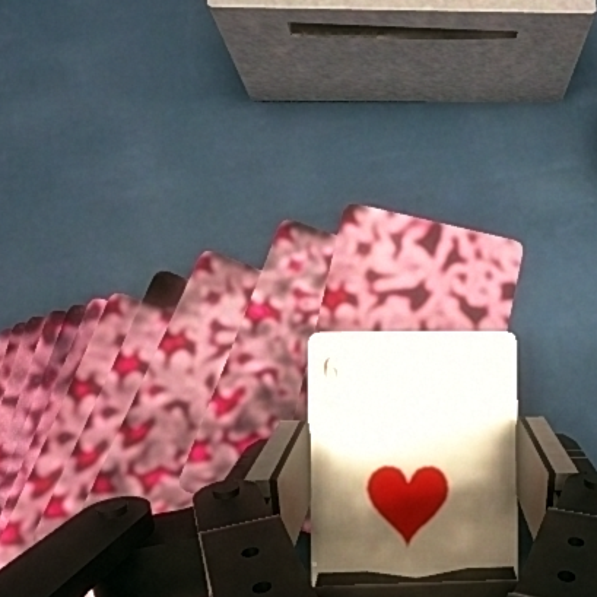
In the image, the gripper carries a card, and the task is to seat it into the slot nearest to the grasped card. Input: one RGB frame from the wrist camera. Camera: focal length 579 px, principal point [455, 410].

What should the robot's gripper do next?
Swing the card's back end 8 deg closer to the camera, pivoting on its leading end. Move the card 10.3 mm closer to the camera. Then slide it straight in.
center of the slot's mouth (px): [404, 33]
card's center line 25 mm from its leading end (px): [414, 423]
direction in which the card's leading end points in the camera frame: [-0.01, -1.00, -0.04]
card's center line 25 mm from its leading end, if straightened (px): [415, 423]
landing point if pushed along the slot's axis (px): [406, 61]
